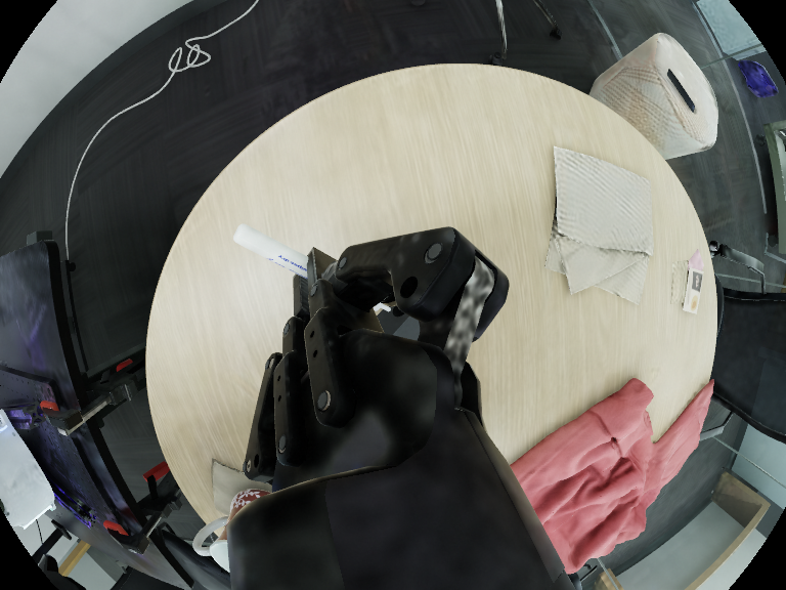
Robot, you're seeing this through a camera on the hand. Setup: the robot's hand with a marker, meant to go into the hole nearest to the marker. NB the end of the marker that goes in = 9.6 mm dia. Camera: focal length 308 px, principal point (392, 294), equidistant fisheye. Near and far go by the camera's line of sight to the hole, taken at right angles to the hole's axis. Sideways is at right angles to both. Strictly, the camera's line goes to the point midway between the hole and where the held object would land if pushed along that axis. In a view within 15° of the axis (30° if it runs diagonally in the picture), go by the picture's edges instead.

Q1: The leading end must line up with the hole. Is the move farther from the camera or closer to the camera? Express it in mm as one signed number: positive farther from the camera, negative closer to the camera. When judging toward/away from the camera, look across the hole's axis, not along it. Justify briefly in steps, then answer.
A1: Leading end at (390, 310), hole at (400, 309)
Gap along the axis ≈ 20.2 mm
Pushed straight in, it lands at (405, 326)
Its miss has a component of 16.4 px closer to the camera
Scale that way ≈ 1.01 px/mm
Offset = 16.4 / 1.01 = 16.2 mm
=> 16.2

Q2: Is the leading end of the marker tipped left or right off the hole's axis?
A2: right

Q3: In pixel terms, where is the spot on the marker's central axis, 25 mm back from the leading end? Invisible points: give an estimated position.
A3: (358, 294)

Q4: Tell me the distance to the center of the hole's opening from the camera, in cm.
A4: 21.8 cm

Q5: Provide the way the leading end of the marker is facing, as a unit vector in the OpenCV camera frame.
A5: [0.72, 0.39, 0.58]

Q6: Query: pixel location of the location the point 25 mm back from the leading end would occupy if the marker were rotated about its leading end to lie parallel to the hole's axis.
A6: (367, 286)

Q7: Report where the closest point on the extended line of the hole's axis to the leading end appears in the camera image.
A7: (385, 292)
